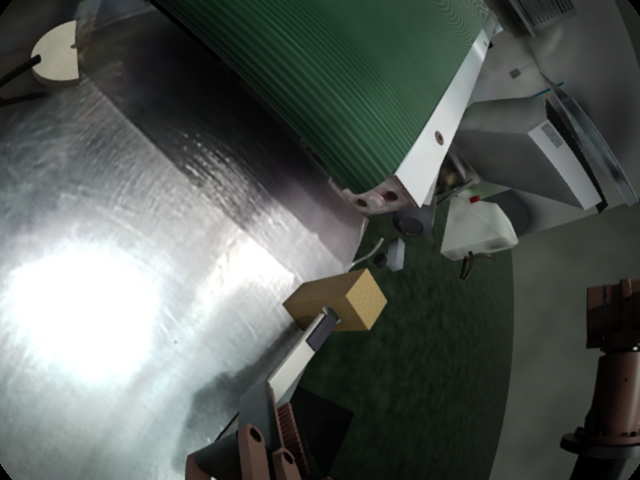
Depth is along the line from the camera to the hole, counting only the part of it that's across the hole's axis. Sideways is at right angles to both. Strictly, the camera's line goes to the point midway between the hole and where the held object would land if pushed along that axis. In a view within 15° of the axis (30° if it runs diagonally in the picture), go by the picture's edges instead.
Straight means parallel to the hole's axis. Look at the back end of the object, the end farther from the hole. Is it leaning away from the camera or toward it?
Toward it

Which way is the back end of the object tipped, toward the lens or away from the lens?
Toward the lens

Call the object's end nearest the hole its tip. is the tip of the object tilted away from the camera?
yes

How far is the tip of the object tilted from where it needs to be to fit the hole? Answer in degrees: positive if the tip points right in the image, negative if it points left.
-2°

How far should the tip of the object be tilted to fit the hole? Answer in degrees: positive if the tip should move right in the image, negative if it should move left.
+2°
